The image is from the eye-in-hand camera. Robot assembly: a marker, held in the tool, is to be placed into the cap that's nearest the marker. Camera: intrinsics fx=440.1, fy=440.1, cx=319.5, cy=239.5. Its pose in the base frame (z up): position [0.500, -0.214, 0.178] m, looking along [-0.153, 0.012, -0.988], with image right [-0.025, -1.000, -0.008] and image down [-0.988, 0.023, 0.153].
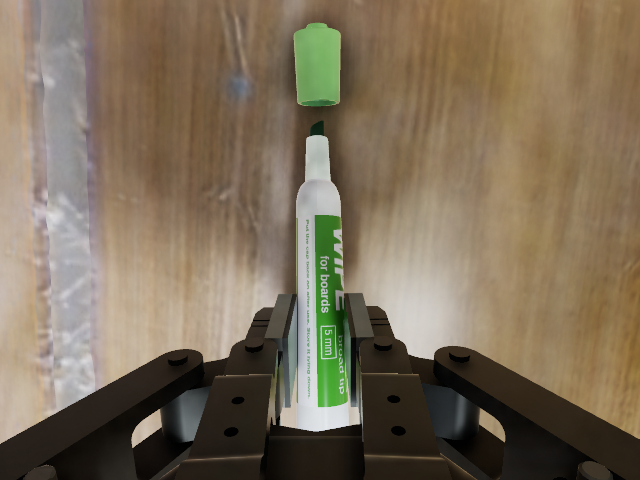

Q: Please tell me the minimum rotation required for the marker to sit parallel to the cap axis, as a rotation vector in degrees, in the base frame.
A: [0, -14, 0]
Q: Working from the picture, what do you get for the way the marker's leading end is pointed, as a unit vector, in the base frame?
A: [0.97, 0.00, -0.25]
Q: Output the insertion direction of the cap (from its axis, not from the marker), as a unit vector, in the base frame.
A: [1.00, 0.00, 0.00]
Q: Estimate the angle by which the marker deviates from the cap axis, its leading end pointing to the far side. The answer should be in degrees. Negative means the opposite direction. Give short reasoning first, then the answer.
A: If it were straight, the marker would be seen about 83° from end-on
It's seen about 69° from end-on
Its tail end leans 83 - 69 = 14° to the near side, so its leading end points to the far side
Final answer: +14
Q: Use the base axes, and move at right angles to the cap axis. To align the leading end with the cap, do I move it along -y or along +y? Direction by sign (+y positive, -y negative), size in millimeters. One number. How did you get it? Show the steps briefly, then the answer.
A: Move right ≈ 0.0 mm, along [0.00, -1.00, -0.01]
Move to the far side ≈ 1.7 mm, along [0.00, 0.01, -1.00]
y: 0.0 × -1.0 + 1.7 × 0.01 = 0.0 mm
Final answer: 0.0
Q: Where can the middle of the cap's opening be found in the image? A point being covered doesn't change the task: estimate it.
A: (318, 103)
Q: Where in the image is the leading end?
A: (319, 120)
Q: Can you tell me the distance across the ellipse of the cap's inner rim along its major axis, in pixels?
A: 36 px
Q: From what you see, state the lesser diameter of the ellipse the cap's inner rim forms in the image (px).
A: 6 px
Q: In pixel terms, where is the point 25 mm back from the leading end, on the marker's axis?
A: (320, 187)
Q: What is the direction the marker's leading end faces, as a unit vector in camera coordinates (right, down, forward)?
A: [-0.02, -0.99, 0.10]
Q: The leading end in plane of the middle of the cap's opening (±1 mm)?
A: No
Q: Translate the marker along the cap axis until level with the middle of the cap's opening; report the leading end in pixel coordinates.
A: (318, 102)
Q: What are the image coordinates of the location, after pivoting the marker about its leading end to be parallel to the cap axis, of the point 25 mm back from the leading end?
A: (320, 189)
